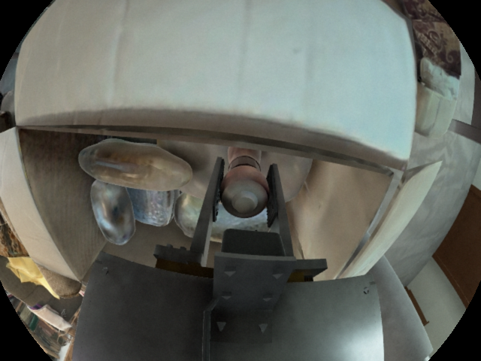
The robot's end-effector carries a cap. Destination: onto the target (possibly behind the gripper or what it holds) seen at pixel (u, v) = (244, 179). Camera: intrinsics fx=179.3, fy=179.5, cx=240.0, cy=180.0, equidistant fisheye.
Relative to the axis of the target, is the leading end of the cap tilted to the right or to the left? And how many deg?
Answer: 1° left
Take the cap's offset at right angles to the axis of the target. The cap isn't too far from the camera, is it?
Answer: No, it isn't.
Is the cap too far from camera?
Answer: No
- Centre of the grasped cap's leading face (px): (244, 185)
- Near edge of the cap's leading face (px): (244, 165)
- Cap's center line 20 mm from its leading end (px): (244, 198)
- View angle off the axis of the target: 26°
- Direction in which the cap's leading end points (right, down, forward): [0.01, -0.46, 0.89]
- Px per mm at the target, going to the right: 1.0
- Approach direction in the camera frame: [0.02, -0.44, 0.90]
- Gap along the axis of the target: 24 mm
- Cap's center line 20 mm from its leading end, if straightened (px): (244, 197)
